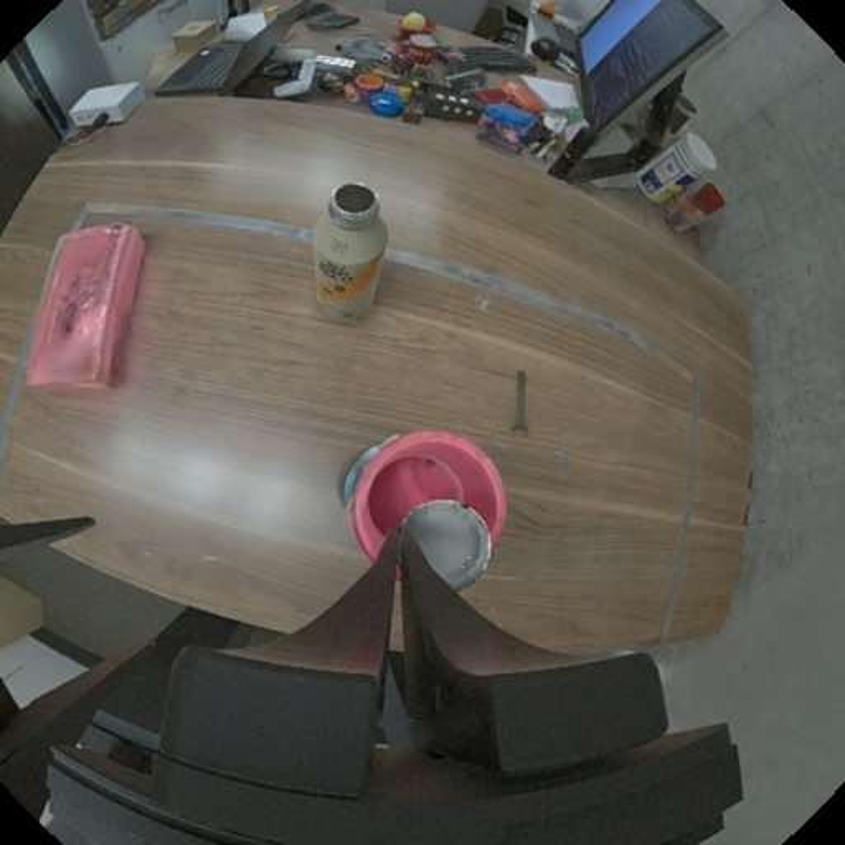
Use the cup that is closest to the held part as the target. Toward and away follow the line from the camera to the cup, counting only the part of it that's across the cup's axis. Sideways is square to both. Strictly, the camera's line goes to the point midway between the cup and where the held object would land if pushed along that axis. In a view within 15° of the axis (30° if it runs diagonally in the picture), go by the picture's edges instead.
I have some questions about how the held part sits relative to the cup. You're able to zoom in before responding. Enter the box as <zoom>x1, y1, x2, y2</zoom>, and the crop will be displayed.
<zoom>270, 360, 590, 680</zoom>
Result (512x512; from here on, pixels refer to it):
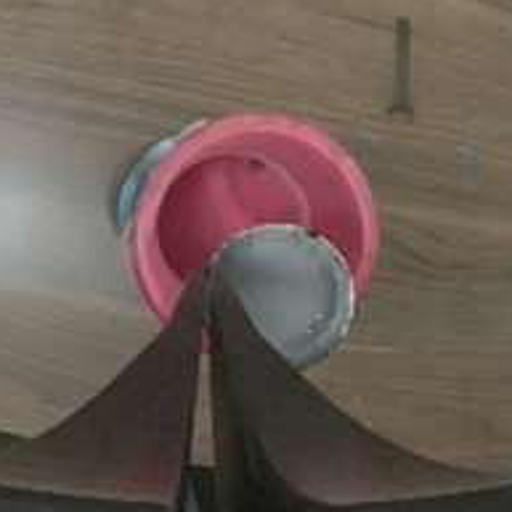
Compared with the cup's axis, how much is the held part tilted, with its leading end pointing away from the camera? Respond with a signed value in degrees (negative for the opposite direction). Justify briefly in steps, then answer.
Leading end at (270, 292)
10 mm back along its center line: (275, 298)
If it were straight, that would be at (281, 299)
The difference has a component of 5.3 px towards the camera
At about 3.78 px/mm, that's 5.3 / 3.78 = 1.4 mm
Its tail end leans asin(1.4 / 10) = 8° that way, so its leading end points away from the camera
=> 8
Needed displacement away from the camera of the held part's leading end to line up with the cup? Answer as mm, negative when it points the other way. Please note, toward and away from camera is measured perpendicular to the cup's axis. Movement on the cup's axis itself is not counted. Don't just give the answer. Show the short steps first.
Leading end at (270, 292), cup at (262, 241)
Gap along the axis ≈ 6.5 mm
Pushed straight in, it lands at (264, 287)
Its miss has a component of 25.1 px away from the camera
Scale that way ≈ 3.5 px/mm
Offset = 25.1 / 3.5 = 7.2 mm
=> -7.2
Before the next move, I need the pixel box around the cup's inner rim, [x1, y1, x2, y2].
[152, 132, 364, 345]
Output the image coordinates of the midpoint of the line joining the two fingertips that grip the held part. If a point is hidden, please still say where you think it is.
(206, 278)
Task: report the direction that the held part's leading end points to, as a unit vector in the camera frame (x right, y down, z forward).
[-0.09, 0.16, 0.98]
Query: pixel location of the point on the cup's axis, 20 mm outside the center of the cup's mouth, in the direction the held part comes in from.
(283, 250)
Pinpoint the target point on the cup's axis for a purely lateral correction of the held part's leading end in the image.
(269, 244)
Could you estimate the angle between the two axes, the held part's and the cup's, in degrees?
8°
